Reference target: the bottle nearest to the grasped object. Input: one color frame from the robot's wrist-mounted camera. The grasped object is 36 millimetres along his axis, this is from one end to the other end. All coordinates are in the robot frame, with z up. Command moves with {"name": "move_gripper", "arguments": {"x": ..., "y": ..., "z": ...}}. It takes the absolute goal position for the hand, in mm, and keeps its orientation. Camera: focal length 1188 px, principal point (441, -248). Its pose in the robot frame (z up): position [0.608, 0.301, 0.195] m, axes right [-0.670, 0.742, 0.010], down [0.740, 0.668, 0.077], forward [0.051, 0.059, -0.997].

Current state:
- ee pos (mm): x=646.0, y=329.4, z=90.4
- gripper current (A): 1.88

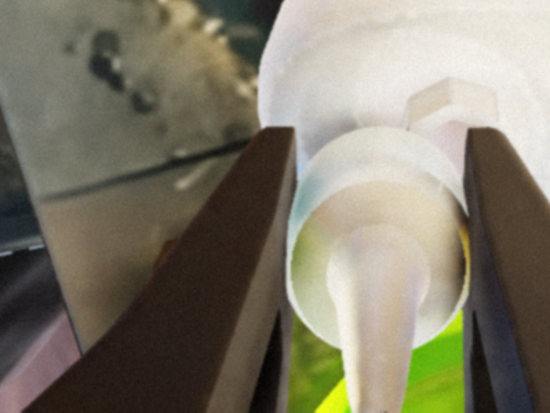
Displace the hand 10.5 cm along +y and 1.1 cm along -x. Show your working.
Now at x=646.0, y=329.4, z=90.4
Move by x=-11.0, y=105.0, z=0.0
x: 646.0 - 11.0 = 635.0
y: 329.4 + 105.0 = 434.4
z: 90.4 + 0.0 = 90.4
Answer: {"name": "move_gripper", "arguments": {"x": 635.0, "y": 434.4, "z": 90.4}}
